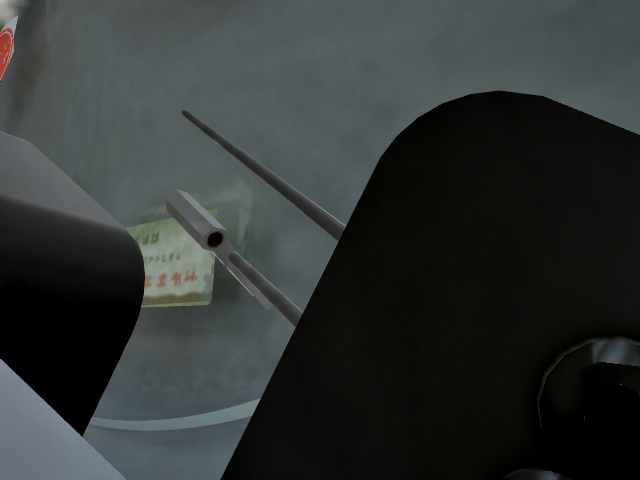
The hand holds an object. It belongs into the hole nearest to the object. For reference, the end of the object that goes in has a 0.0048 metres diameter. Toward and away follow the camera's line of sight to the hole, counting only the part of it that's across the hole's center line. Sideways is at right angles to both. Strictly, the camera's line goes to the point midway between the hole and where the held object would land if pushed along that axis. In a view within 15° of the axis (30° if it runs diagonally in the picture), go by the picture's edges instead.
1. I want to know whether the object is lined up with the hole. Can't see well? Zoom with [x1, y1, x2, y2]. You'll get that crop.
[170, 210, 270, 310]
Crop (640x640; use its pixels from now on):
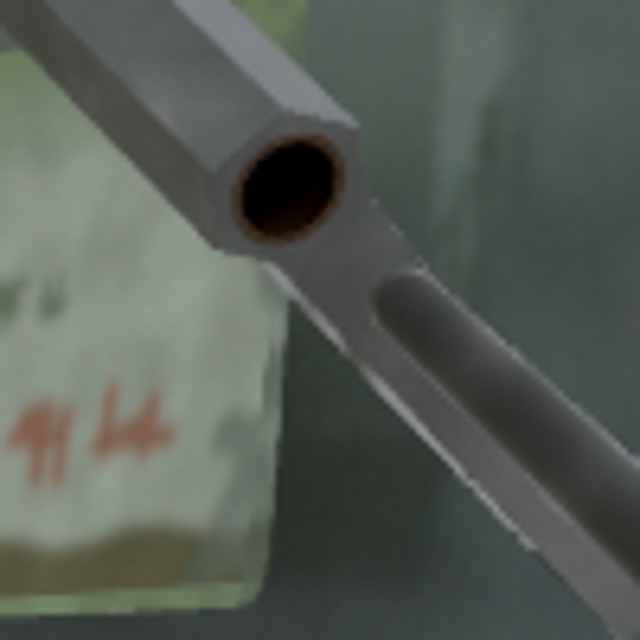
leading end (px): [397, 296]
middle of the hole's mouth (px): [289, 189]
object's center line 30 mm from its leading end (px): [588, 477]
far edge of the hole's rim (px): [317, 218]
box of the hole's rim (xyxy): [241, 142, 335, 235]
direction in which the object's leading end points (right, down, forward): [-0.46, -0.31, 0.84]
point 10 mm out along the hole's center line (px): [362, 263]
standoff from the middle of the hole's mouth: 14.8 mm
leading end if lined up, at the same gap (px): [399, 299]
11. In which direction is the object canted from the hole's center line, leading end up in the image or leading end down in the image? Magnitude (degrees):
down, 1°
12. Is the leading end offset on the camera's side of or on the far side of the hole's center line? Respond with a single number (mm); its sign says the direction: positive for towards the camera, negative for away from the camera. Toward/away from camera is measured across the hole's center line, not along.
0.3
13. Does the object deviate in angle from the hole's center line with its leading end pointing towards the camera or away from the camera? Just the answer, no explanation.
away
